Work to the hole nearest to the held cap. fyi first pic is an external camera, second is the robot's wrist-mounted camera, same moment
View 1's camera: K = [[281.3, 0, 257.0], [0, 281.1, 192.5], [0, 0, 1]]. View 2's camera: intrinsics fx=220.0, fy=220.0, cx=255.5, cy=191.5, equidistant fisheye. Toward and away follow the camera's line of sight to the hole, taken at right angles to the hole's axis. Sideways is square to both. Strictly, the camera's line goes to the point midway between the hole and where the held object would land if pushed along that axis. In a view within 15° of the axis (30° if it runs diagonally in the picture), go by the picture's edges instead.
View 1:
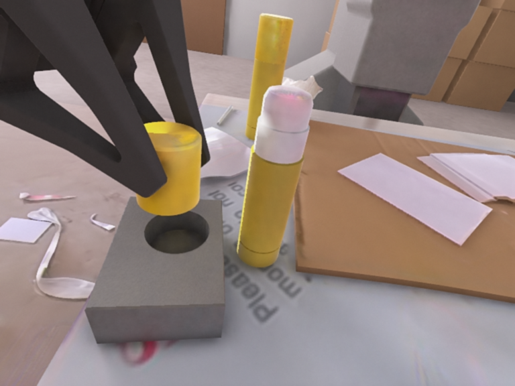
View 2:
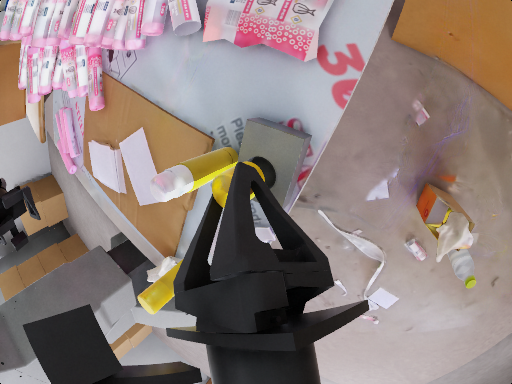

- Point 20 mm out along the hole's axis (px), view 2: [247, 181]
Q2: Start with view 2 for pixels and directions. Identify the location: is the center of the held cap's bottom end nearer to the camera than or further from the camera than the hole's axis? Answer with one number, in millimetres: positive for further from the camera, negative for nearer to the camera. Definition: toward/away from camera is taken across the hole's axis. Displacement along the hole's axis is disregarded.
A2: -6.2
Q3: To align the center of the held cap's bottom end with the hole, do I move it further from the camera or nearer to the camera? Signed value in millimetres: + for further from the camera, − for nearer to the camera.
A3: 6.2
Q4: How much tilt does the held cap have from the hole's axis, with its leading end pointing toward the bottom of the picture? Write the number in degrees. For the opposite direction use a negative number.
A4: -0.8
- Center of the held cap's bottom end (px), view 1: [169, 196]
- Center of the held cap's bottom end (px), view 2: [248, 178]
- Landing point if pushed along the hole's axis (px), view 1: [171, 238]
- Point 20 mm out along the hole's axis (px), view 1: [177, 198]
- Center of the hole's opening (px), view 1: [177, 229]
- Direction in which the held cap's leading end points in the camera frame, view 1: [-0.15, 0.82, 0.55]
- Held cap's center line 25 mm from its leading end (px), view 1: [167, 143]
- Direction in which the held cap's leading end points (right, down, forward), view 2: [0.45, -0.37, 0.81]
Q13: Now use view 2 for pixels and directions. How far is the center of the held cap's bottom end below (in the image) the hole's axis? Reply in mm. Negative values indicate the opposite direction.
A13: -1.6
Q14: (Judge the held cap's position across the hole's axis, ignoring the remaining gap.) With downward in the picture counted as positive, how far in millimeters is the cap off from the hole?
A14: -1.6 mm
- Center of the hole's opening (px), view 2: [258, 174]
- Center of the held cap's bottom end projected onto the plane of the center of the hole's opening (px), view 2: [263, 169]
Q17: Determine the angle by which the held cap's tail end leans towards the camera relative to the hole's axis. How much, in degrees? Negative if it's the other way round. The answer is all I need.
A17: -1.5
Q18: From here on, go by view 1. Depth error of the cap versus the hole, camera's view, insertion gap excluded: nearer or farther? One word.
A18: nearer
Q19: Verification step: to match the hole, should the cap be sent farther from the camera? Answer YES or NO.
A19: YES
